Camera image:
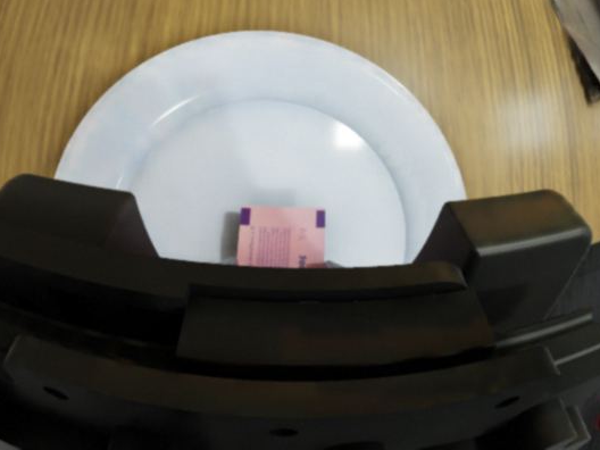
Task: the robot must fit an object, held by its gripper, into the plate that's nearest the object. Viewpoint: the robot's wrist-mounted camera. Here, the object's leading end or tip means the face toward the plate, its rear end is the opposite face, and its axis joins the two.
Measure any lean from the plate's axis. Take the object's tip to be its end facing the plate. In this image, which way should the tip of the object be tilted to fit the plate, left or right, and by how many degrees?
Left, 9 degrees
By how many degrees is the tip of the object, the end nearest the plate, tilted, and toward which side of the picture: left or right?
9° to the right
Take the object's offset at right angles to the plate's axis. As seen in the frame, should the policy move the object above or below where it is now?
Above
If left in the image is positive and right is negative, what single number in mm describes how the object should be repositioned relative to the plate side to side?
+2 mm
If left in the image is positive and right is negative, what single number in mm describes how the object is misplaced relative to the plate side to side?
-2 mm
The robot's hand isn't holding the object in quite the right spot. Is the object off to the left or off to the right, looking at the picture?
It's off to the right.
